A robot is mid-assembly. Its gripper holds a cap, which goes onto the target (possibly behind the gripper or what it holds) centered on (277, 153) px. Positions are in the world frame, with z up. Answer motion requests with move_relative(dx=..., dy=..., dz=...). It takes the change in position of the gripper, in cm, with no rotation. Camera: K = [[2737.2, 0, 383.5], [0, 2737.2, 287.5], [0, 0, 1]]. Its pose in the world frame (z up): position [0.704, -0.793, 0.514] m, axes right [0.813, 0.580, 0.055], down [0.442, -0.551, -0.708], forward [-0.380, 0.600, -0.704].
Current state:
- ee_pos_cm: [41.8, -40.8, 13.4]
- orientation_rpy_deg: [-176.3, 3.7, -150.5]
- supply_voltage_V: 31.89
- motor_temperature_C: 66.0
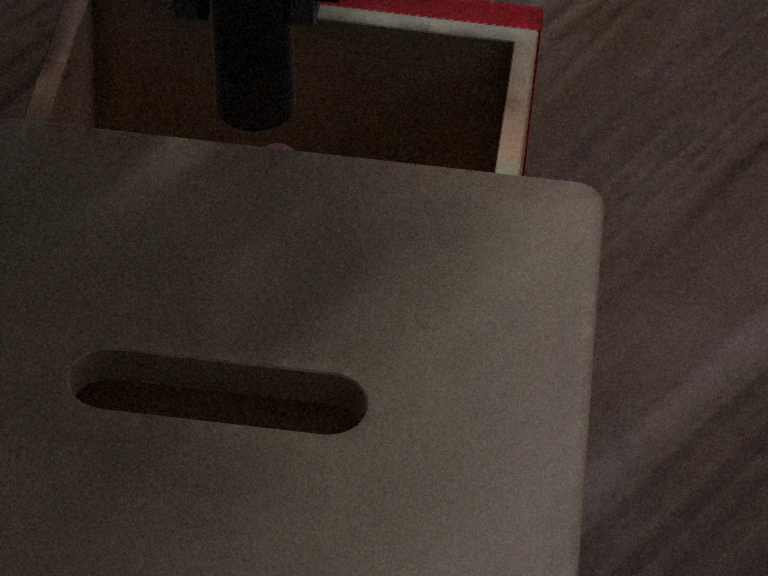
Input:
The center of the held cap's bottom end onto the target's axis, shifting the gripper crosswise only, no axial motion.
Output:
move_relative(dx=0.4, dy=0.3, dz=0.0)

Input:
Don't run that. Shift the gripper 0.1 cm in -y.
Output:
move_relative(dx=0.0, dy=-0.1, dz=0.0)
